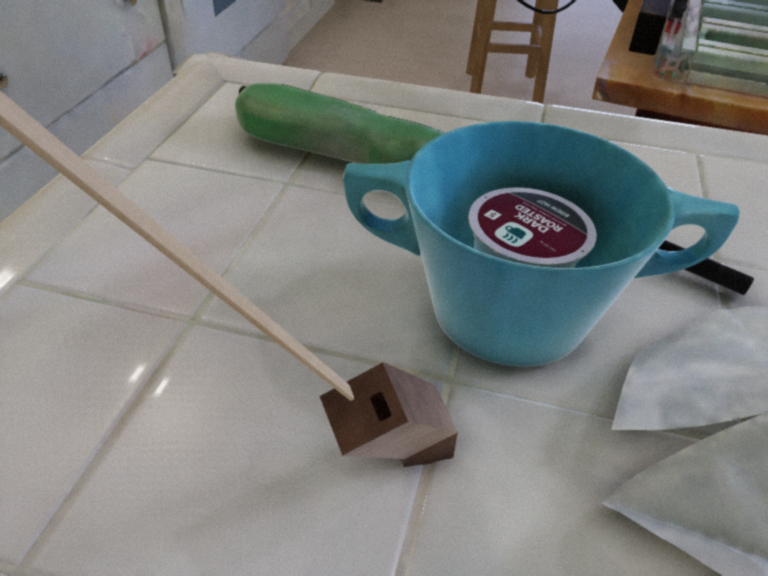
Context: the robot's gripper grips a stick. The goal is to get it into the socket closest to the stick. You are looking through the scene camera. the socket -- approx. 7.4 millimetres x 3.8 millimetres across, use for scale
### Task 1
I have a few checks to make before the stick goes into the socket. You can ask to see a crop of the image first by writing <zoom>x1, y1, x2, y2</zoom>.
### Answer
<zoom>280, 330, 430, 480</zoom>
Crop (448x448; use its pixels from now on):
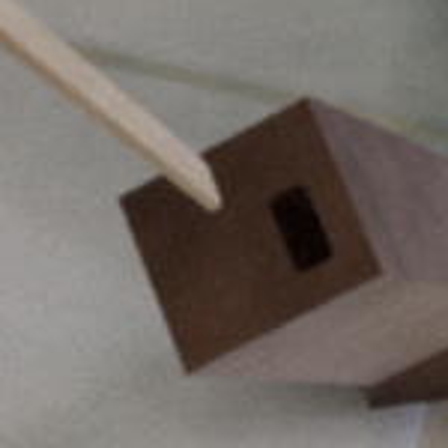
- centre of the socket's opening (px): [300, 228]
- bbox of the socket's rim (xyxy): [266, 181, 334, 275]
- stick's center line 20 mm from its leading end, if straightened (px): [105, 158]
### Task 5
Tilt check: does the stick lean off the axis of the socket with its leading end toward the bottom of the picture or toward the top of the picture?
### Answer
down
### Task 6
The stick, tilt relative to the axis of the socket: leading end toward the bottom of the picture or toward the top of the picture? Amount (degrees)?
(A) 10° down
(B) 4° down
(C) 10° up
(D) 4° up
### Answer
A
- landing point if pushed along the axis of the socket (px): [261, 201]
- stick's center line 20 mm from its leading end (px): [115, 111]
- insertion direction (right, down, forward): [0.34, 0.26, 0.90]
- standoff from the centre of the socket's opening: 12.2 mm
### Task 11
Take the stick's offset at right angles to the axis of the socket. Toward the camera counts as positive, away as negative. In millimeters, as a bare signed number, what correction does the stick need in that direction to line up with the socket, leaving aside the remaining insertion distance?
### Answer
4.3
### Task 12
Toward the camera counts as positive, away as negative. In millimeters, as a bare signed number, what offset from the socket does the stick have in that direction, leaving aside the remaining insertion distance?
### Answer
-4.3
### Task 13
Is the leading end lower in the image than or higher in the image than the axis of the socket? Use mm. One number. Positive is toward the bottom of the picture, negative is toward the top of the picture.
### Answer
-1.4
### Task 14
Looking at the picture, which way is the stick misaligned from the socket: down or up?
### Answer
Up
